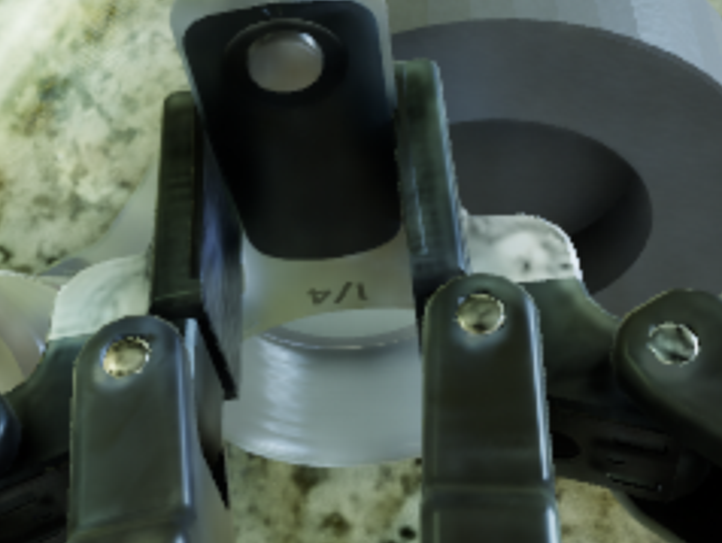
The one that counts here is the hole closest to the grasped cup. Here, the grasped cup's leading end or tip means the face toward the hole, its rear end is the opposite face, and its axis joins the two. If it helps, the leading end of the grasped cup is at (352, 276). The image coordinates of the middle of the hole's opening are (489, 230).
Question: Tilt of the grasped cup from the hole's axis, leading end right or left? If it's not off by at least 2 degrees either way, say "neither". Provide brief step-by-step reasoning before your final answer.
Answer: Leading end at (352, 276)
20 mm back along its center line: (359, 367)
If it were straight, that would be at (348, 365)
The difference has a component of 11.2 px right
At about 5.44 px/mm, that's 11.2 / 5.44 = 2.1 mm
Its rear end leans asin(2.1 / 20) = 6° that way, so its leading end points left
Answer: Left
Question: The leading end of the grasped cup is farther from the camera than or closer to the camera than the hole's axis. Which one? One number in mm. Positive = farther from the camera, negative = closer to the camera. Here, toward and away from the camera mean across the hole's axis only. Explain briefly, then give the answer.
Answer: Leading end at (352, 276), hole at (489, 230)
Gap along the axis ≈ 8.1 mm
Pushed straight in, it lands at (354, 243)
Its miss has a component of 13.6 px farther from the camera
Scale that way ≈ 3.11 px/mm
Offset = 13.6 / 3.11 = 4.4 mm
Answer: 4.4
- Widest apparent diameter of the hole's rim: 322 px
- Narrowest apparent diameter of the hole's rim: 199 px
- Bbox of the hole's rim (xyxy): [330, 119, 652, 319]
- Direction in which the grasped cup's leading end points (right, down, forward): [-0.06, -0.74, 0.67]
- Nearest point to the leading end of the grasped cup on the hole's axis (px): (491, 263)
